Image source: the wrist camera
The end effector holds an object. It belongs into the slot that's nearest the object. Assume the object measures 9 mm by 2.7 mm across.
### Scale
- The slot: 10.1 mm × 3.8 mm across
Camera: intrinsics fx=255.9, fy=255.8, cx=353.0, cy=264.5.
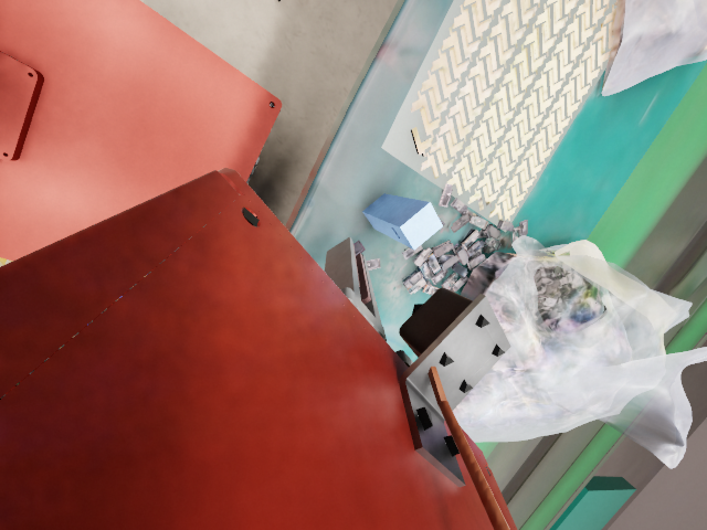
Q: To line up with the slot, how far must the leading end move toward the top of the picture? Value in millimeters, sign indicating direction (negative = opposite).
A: -8.6
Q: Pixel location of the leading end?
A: (362,244)
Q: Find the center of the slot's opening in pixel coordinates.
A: (395,232)
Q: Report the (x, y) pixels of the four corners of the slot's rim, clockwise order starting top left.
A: (391,226), (393,227), (400,238), (398,237)
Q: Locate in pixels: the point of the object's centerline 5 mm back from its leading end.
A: (357,249)
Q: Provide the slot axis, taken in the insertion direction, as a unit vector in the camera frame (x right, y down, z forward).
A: [0.77, -0.64, 0.03]
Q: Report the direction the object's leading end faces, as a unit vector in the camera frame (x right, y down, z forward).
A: [0.78, -0.62, 0.00]
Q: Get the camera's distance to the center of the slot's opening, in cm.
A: 18.8 cm
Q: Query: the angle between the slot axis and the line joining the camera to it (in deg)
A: 77
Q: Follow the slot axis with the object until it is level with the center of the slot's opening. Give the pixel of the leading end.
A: (387,223)
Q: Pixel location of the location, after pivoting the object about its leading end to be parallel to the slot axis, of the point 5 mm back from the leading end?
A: (357,249)
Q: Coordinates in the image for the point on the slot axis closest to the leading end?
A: (370,253)
